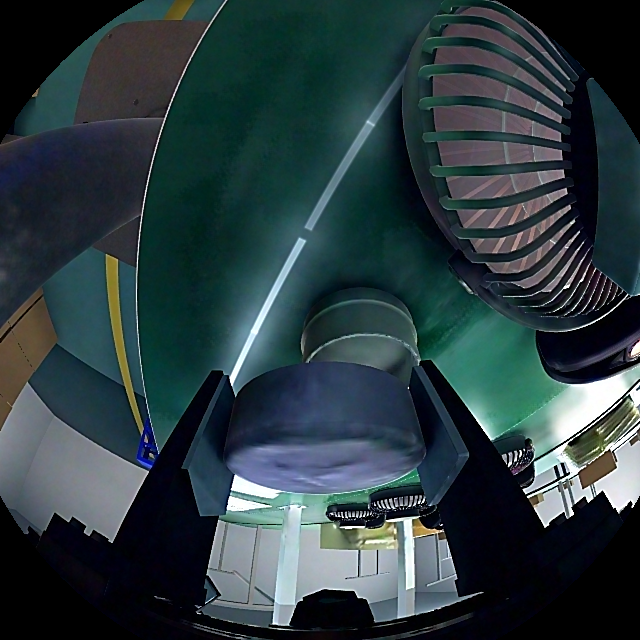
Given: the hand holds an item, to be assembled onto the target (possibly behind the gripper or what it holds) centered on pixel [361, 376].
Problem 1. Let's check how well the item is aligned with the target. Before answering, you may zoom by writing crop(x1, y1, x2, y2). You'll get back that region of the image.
crop(150, 180, 470, 500)
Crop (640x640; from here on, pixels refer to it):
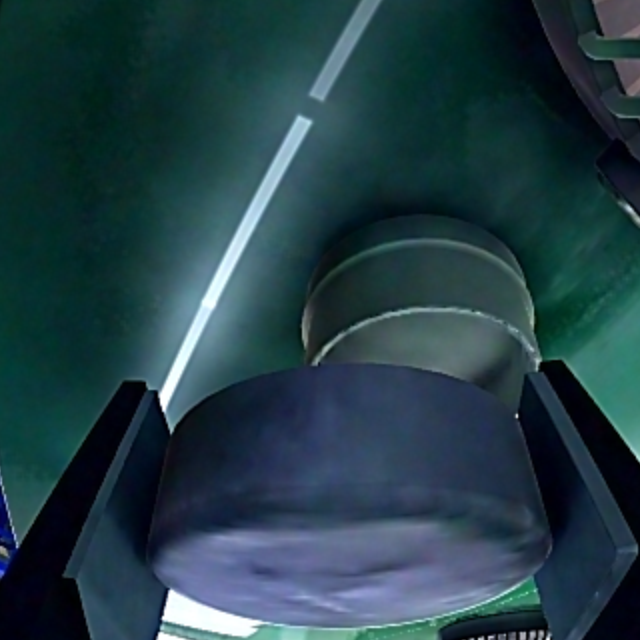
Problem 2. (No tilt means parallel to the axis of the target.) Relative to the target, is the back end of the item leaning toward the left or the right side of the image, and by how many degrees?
Toward the right side, 4.3 degrees
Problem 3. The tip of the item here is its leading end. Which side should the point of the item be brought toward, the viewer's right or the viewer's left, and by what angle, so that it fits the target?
The viewer's right, 4.3°
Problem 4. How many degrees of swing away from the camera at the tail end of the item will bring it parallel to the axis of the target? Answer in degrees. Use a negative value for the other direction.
0.9
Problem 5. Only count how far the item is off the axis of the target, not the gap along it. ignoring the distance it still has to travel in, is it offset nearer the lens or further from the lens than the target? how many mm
nearer the lens, 17 mm
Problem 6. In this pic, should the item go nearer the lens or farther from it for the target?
Farther
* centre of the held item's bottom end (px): (347, 481)
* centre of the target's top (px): (423, 392)
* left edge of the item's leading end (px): (177, 484)
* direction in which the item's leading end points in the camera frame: [-0.02, -0.62, 0.78]
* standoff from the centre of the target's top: 33 mm
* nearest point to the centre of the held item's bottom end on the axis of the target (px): (431, 518)
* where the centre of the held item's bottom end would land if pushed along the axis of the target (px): (353, 345)
